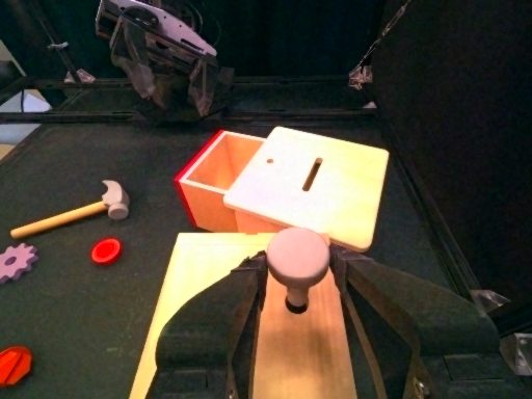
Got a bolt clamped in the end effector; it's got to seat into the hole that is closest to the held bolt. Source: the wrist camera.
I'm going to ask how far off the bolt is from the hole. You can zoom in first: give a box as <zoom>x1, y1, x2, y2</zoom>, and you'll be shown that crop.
<zoom>250, 240, 360, 350</zoom>
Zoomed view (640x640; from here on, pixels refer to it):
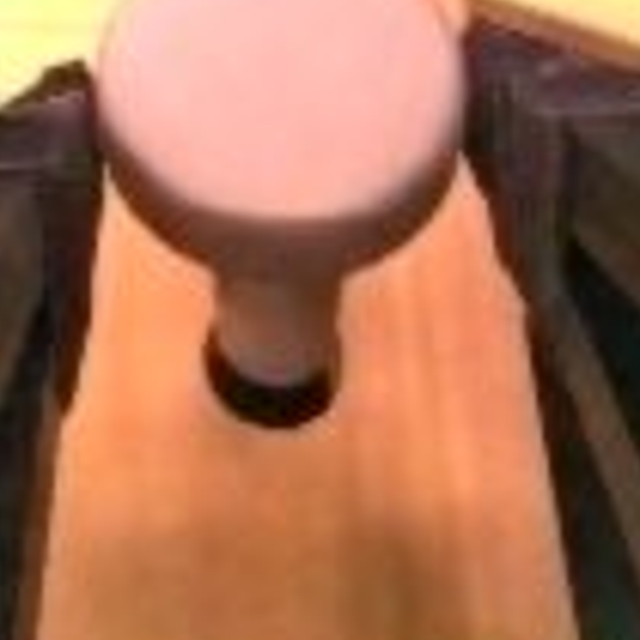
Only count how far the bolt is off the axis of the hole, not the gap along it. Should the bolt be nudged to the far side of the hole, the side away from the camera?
No
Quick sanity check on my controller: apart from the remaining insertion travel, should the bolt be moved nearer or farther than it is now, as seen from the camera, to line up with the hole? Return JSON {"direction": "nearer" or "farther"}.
{"direction": "nearer"}
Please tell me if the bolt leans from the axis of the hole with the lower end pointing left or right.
Right
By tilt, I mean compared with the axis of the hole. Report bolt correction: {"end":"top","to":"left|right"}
{"end":"top","to":"right"}
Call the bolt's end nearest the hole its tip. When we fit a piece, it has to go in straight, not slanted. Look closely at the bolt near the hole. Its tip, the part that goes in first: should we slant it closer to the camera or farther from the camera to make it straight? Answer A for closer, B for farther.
B
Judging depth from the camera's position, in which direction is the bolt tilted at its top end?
Away from the camera's position
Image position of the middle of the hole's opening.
[273, 357]
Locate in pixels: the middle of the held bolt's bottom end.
[275, 329]
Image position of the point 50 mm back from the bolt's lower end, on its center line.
[278, 93]
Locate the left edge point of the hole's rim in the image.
[204, 340]
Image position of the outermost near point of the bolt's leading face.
[265, 386]
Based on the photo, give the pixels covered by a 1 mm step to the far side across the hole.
8.5
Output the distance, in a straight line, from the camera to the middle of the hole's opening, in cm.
19.0 cm
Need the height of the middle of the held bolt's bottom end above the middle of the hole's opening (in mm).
2.6 mm
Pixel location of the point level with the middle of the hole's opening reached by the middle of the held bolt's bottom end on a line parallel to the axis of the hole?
[274, 337]
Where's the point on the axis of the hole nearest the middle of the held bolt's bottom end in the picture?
[275, 348]
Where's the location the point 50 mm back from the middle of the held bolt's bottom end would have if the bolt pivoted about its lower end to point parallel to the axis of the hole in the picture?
[311, 120]
